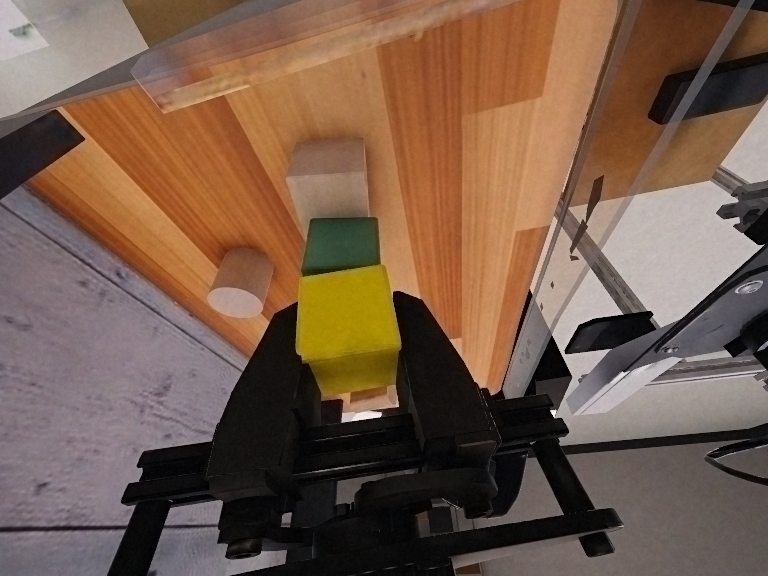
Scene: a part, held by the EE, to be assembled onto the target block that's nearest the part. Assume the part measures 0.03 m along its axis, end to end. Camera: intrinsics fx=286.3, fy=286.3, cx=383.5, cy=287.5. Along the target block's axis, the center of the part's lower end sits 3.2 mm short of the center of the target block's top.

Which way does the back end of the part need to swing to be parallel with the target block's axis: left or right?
left
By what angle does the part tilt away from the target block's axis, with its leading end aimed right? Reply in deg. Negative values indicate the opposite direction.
-5
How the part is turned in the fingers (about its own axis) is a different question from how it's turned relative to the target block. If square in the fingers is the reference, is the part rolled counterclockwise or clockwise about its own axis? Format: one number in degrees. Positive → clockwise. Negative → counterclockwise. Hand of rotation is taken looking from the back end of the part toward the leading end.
-6
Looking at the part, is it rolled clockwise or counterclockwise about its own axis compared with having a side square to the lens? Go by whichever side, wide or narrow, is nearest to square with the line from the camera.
counterclockwise
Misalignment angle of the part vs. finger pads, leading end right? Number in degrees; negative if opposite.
0
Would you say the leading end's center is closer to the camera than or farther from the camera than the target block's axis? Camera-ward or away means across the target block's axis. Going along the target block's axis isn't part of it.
closer
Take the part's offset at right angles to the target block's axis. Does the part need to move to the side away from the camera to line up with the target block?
Yes
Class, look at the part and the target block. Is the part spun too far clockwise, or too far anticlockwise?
anticlockwise
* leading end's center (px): [349, 294]
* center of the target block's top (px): [344, 294]
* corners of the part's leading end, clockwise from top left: [298, 275], [385, 261], [391, 309], [320, 321]
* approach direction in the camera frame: [-0.05, -0.77, 0.64]
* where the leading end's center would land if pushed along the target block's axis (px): [349, 287]
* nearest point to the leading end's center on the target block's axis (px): [344, 301]
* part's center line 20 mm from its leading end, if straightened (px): [347, 343]
